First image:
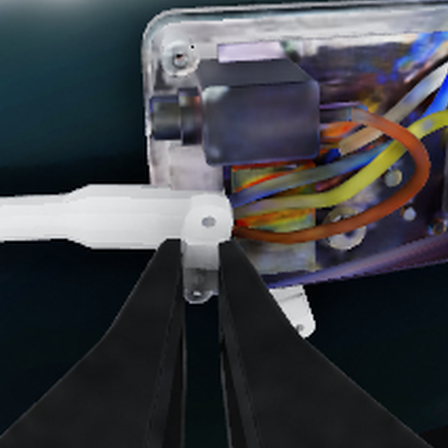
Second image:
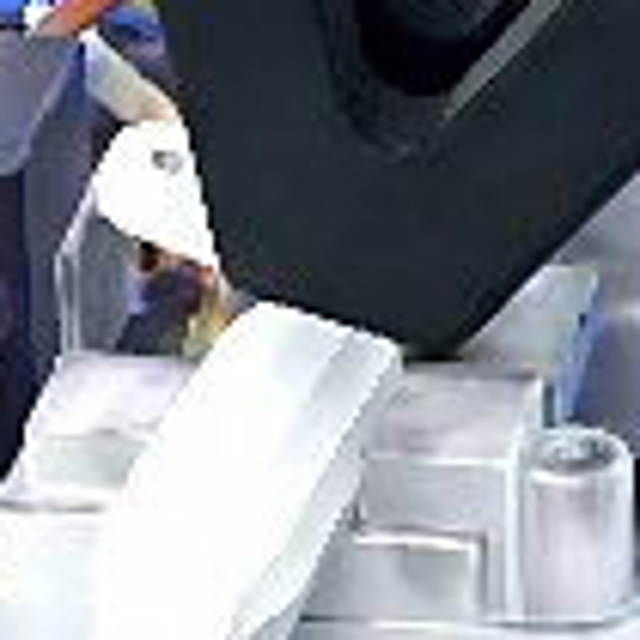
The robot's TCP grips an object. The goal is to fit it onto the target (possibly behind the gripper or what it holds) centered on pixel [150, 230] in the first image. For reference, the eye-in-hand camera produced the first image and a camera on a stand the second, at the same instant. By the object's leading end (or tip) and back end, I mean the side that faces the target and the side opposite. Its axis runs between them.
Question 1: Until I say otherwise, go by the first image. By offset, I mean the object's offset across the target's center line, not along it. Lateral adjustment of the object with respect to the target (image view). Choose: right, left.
Left
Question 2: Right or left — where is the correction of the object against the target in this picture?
Left
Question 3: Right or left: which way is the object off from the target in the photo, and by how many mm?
Right, 9 mm
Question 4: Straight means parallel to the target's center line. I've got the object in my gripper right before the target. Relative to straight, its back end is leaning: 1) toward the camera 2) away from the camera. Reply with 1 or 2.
2
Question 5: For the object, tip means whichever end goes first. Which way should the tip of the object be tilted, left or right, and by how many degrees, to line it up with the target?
Left, 6 degrees
